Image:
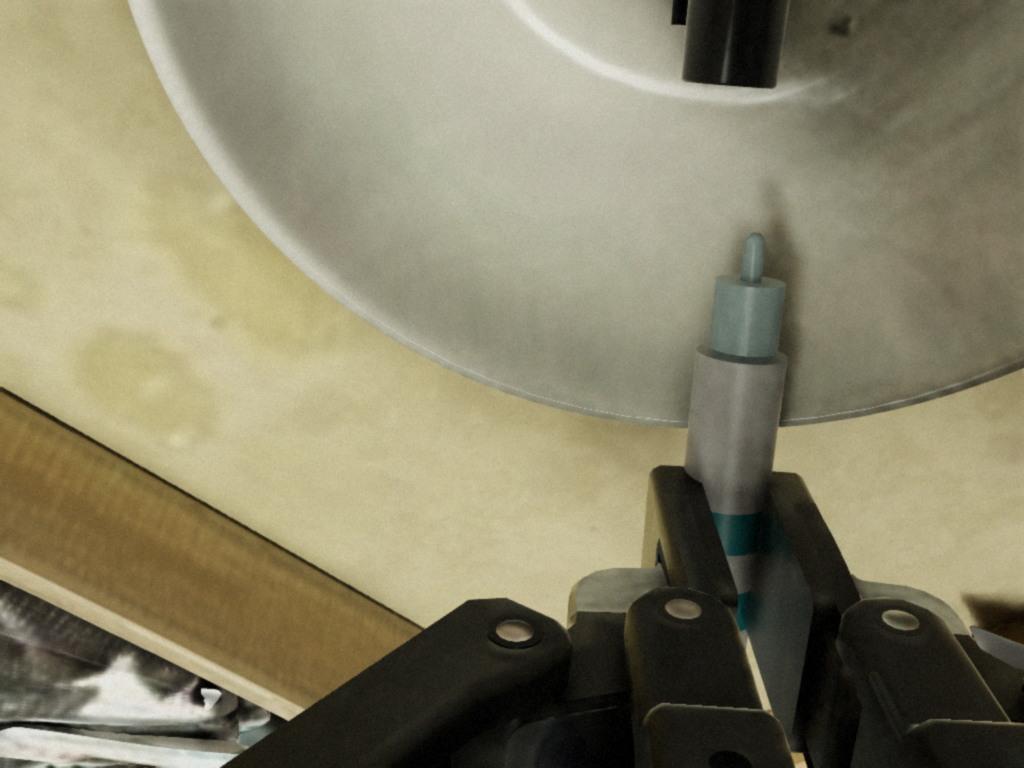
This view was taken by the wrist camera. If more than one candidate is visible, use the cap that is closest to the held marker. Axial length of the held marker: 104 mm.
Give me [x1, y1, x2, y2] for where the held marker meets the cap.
[504, 0, 1024, 520]
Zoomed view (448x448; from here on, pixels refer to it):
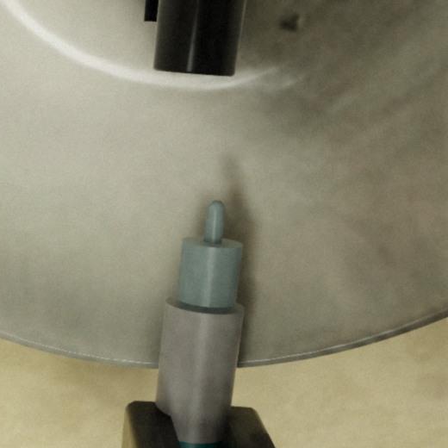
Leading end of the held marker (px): (217, 199)
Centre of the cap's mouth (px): (193, 73)
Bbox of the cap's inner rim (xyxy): [157, 70, 229, 75]
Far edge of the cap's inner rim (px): (193, 72)
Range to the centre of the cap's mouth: 15.7 cm
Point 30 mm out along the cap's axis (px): (169, 266)
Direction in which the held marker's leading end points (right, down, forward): [0.06, -0.96, -0.27]
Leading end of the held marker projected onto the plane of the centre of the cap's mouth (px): (233, 76)
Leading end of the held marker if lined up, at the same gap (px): (178, 195)

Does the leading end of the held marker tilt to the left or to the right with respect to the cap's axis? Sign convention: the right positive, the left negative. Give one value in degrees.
-0.7

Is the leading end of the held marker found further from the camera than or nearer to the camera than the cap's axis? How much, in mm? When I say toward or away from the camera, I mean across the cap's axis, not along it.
Unclear from this view: somewhere between 8.0 mm nearer and 15.0 mm further. A closer look or another angle would help.

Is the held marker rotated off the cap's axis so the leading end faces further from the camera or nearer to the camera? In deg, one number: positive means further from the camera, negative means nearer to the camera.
0.4
